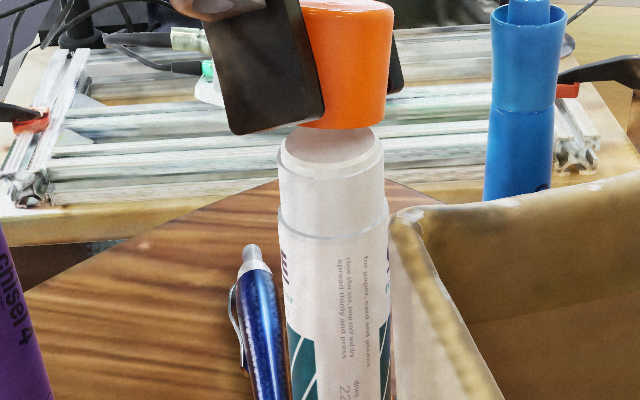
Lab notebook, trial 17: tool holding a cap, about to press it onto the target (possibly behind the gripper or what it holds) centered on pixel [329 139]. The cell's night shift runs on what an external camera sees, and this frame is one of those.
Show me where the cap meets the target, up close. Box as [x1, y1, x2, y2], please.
[150, 0, 430, 280]
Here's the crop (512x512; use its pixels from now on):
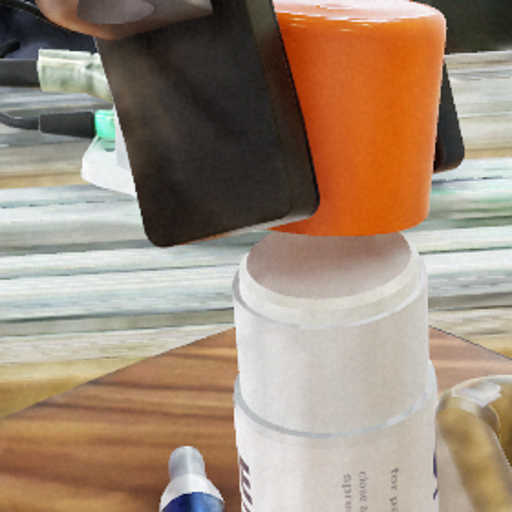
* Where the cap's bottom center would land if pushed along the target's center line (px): [320, 245]
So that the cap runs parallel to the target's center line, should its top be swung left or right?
Left
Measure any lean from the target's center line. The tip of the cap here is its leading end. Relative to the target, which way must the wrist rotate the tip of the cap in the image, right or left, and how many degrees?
Right, 7 degrees
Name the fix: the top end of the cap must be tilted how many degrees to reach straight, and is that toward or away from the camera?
13 degrees toward the camera
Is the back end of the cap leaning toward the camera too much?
No
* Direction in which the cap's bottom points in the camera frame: [-0.06, 0.94, 0.33]
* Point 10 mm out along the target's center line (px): [324, 182]
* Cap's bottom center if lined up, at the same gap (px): [326, 217]
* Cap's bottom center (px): [318, 208]
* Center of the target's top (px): [328, 254]
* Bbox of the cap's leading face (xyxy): [208, 182, 428, 237]
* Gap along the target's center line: 5 mm
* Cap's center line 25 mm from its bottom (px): [332, 6]
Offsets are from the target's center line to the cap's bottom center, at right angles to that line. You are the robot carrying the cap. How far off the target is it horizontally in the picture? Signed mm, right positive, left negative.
-1 mm
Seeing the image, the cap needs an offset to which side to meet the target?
The right
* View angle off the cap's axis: 76°
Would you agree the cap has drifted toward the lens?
No
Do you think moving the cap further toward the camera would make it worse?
No
